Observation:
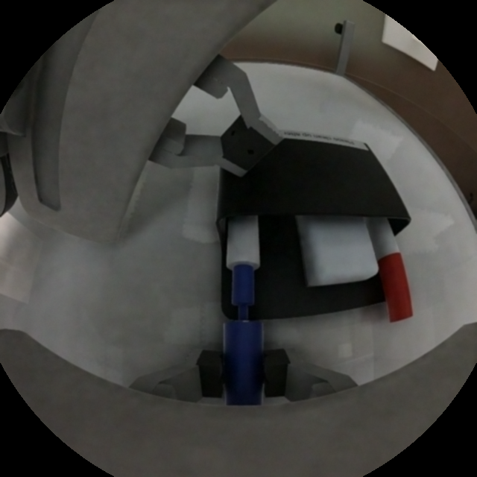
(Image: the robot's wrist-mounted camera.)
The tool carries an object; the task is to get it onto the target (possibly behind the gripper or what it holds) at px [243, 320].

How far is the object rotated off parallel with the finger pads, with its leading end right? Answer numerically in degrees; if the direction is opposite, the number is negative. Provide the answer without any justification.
+0.1

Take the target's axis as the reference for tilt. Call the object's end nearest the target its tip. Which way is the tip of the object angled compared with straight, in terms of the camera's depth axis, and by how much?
Away from the camera, 5.4°

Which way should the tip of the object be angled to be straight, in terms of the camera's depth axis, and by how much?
Toward the camera, 5.4°
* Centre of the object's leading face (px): (243, 323)
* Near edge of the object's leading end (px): (243, 321)
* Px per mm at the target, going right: 2.1
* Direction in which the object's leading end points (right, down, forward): [0.00, -0.84, 0.54]
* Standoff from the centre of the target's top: 2 mm
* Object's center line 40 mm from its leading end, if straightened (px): (243, 400)
